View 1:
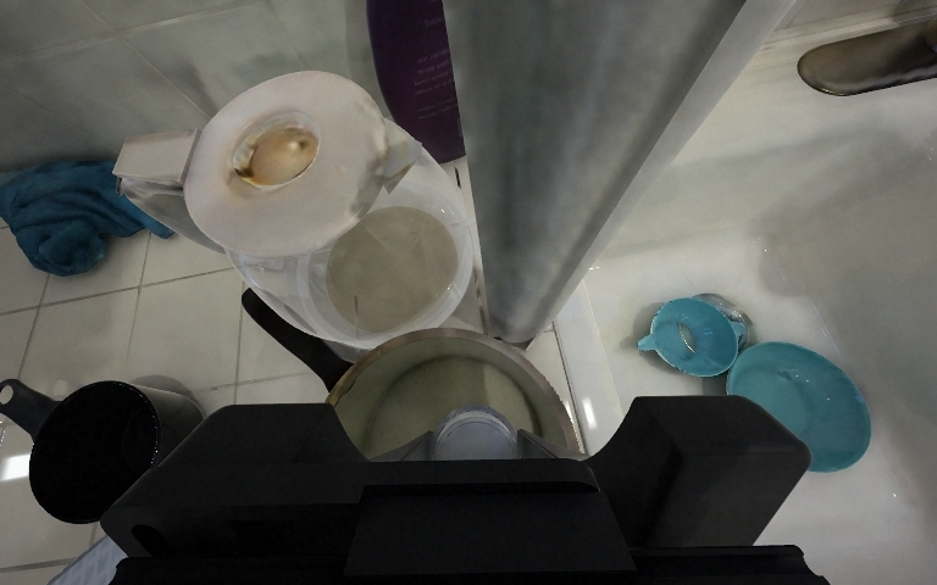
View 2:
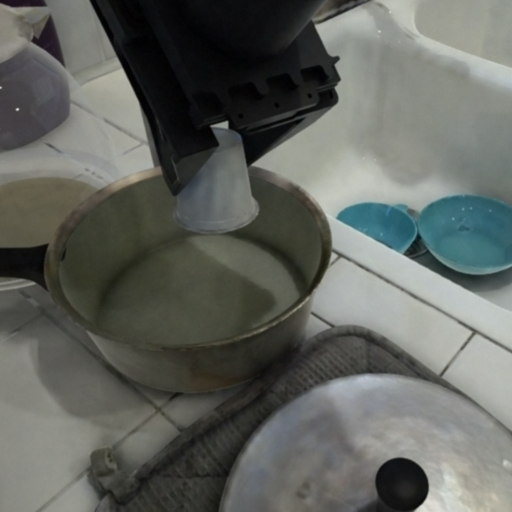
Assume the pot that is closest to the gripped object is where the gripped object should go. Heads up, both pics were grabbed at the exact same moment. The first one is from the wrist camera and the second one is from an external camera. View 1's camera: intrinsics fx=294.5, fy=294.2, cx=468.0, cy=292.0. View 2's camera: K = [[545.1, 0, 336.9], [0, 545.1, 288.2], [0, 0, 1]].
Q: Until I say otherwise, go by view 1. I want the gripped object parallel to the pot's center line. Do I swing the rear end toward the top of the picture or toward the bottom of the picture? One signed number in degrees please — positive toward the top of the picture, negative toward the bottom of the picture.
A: -6.8
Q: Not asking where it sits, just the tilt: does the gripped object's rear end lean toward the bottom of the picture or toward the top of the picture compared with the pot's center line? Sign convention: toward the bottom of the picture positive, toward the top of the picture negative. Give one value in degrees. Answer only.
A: -6.8
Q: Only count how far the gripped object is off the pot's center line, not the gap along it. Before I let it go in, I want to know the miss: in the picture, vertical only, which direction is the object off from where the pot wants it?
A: Up
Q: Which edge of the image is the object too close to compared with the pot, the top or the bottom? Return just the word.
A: top
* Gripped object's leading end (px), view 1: (475, 453)
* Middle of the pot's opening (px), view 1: (437, 467)
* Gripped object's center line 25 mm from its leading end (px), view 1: (475, 459)
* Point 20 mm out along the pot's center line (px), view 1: (429, 478)
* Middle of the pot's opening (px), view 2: (193, 239)
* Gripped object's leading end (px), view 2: (216, 210)
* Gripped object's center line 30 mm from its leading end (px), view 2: (210, 165)
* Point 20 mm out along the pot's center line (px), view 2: (188, 213)
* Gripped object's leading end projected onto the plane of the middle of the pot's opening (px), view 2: (217, 217)
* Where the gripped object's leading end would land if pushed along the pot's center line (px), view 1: (476, 451)
